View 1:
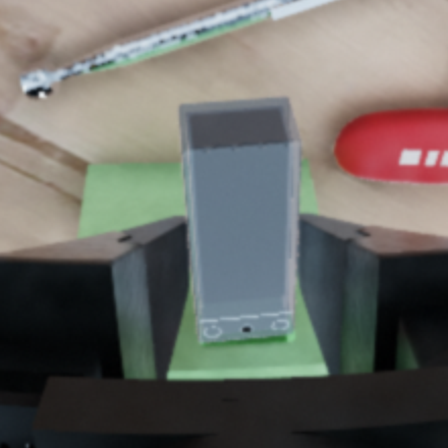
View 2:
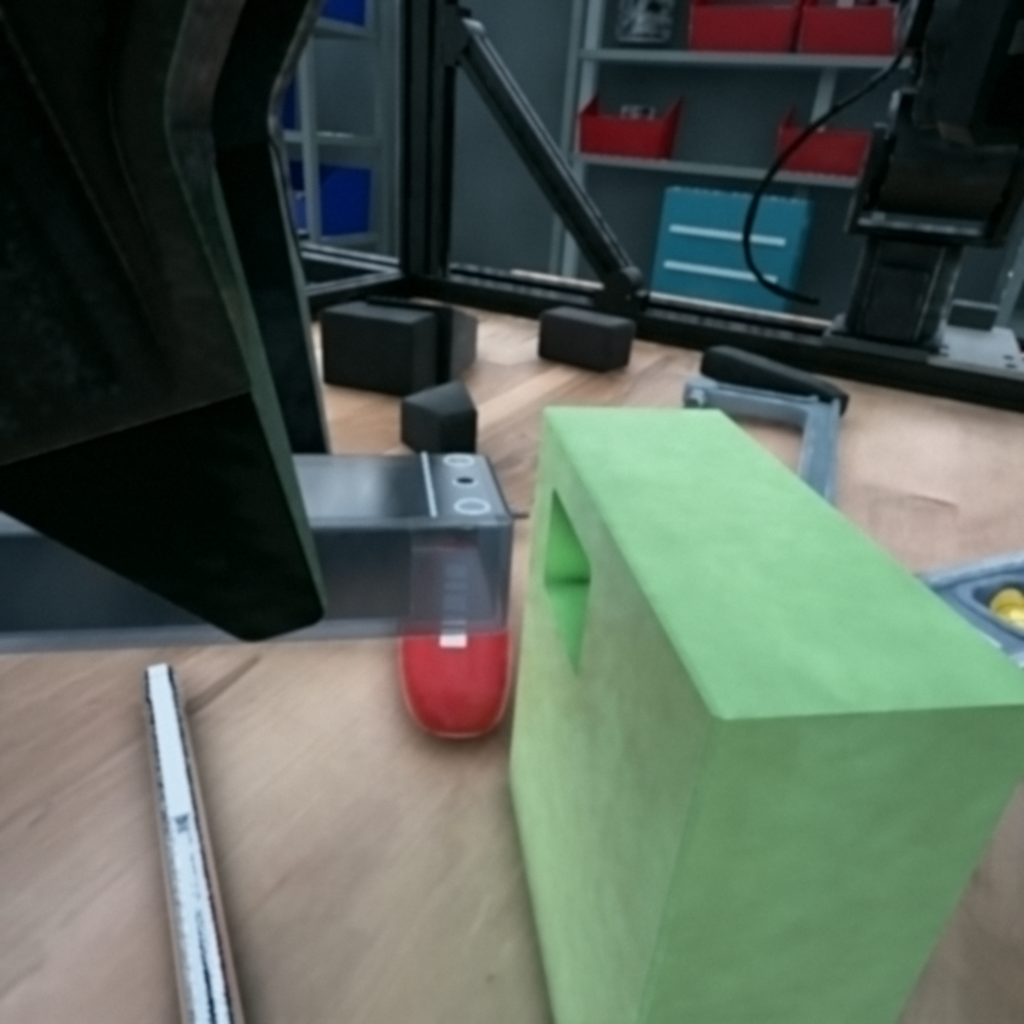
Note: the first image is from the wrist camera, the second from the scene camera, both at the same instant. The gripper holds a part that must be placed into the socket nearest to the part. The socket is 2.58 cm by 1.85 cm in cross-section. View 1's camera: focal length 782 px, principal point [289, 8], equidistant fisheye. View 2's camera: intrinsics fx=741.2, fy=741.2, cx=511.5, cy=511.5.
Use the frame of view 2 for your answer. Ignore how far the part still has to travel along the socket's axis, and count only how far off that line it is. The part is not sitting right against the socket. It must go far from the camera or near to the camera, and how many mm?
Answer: Far from the camera, by 5 mm.

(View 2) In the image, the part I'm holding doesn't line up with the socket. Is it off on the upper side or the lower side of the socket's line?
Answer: upper

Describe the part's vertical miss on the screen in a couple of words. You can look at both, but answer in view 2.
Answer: Too far up
